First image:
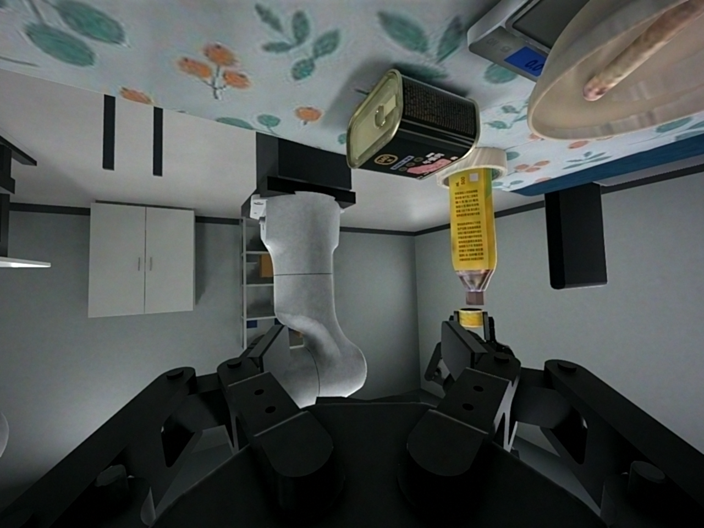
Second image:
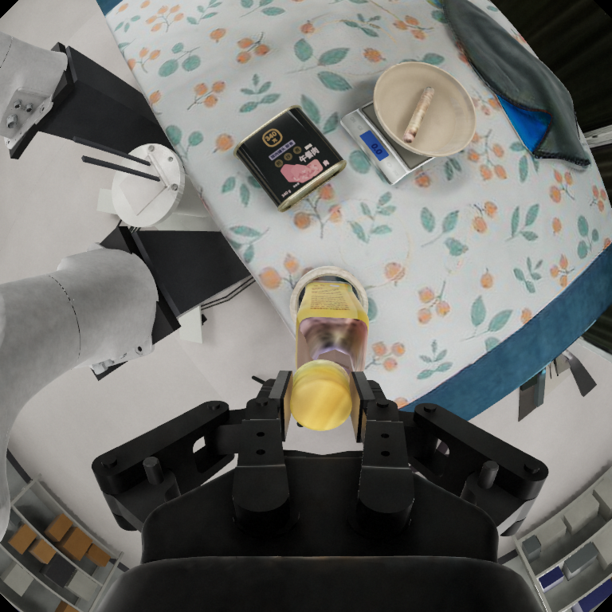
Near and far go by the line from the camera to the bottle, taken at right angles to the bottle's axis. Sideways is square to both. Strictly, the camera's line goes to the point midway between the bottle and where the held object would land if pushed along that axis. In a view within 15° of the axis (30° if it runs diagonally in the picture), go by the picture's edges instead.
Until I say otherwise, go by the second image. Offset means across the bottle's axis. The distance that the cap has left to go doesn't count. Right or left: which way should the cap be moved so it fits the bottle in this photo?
right
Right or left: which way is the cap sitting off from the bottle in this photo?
left
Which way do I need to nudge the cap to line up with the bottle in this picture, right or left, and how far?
Right, 8 mm
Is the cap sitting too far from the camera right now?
No
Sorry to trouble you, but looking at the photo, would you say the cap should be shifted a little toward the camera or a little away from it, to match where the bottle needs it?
away
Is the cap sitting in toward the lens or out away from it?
in
